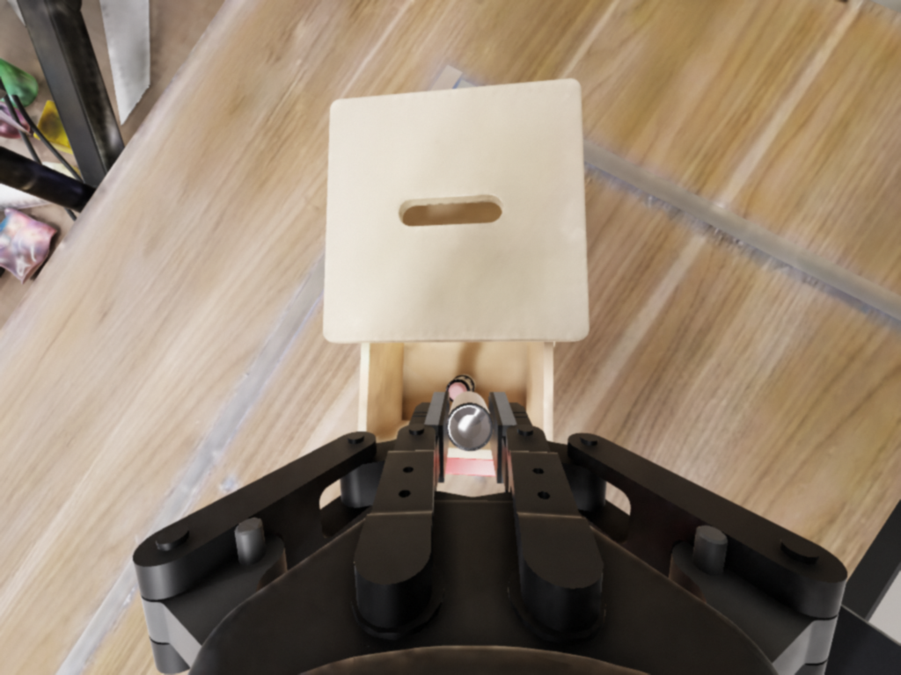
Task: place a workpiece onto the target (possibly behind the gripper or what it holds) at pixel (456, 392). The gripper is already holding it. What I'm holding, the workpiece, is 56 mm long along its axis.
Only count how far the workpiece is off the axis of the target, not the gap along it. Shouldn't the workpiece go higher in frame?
Yes
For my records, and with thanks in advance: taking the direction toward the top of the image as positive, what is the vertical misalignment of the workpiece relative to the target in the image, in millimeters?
-6.7 mm
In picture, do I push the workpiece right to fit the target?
No
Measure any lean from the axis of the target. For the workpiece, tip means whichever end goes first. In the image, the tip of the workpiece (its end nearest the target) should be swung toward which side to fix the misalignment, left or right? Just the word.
right
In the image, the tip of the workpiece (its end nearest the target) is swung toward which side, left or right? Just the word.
left
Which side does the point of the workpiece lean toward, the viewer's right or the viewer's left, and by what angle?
The viewer's left, 3.9°
